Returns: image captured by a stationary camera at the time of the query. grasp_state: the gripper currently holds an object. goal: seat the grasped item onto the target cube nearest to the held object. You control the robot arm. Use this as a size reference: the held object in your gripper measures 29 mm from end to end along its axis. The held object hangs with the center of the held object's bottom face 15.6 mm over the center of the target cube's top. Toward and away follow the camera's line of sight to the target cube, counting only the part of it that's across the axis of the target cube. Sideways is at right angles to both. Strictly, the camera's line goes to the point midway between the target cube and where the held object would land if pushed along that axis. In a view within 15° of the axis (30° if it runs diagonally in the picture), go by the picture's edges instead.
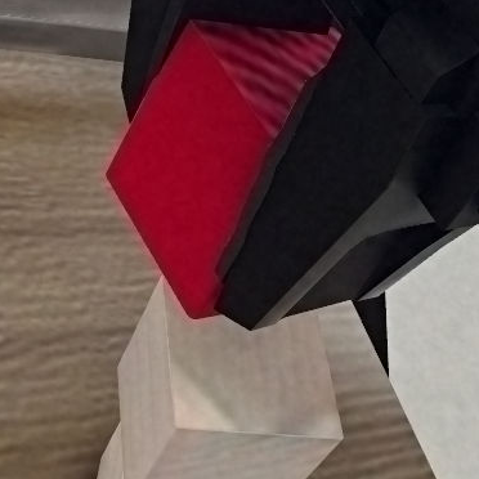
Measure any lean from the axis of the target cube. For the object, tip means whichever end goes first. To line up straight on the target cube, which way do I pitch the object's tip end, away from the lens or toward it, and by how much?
Away from the lens, 5.4°

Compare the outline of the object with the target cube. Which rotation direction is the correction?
Clockwise

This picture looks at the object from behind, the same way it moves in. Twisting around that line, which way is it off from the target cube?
Counterclockwise.

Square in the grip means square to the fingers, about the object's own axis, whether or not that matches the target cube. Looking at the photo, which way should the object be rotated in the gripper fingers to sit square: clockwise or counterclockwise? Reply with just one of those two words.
clockwise

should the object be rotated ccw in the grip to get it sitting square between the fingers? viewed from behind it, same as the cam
no

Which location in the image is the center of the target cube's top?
(252, 353)

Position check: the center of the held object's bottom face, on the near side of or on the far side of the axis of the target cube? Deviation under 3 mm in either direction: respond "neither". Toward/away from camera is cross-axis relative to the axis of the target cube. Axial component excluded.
far side

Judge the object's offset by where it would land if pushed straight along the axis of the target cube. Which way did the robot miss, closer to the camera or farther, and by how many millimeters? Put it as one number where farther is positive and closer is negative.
+3.7 mm

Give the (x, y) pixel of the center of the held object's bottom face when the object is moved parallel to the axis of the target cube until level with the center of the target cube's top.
(188, 295)

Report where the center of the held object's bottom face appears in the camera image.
(220, 235)

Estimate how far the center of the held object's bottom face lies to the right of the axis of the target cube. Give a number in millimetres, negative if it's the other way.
-14.2

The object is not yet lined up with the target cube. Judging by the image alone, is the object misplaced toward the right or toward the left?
Toward the left
